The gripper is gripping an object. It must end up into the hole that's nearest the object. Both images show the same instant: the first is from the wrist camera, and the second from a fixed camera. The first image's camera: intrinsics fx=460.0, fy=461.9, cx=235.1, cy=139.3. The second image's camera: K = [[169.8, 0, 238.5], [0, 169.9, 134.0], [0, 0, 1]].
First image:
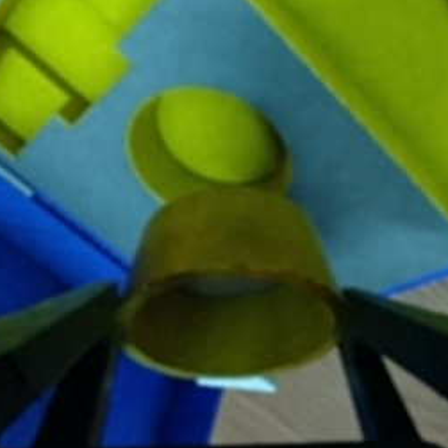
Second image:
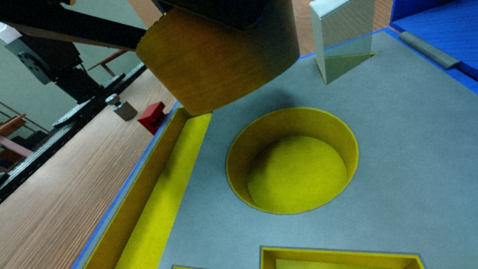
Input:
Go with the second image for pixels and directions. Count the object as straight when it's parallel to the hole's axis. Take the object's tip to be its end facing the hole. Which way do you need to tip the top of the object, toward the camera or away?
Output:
toward

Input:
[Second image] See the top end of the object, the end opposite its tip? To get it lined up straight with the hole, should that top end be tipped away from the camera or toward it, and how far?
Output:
Toward the camera, 16 degrees.

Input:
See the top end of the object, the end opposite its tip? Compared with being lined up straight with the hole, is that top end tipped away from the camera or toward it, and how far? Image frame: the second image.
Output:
Away from the camera, 16 degrees.

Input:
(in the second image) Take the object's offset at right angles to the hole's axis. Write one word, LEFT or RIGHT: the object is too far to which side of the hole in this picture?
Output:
LEFT

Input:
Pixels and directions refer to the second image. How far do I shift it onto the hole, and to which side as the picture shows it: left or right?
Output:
5.1 mm to the right

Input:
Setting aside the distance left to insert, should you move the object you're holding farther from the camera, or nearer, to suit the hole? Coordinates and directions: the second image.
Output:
Nearer

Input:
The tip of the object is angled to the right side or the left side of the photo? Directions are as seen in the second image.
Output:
It is angled to the right side.

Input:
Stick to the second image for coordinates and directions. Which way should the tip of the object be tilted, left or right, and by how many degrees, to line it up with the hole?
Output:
Left, 2 degrees
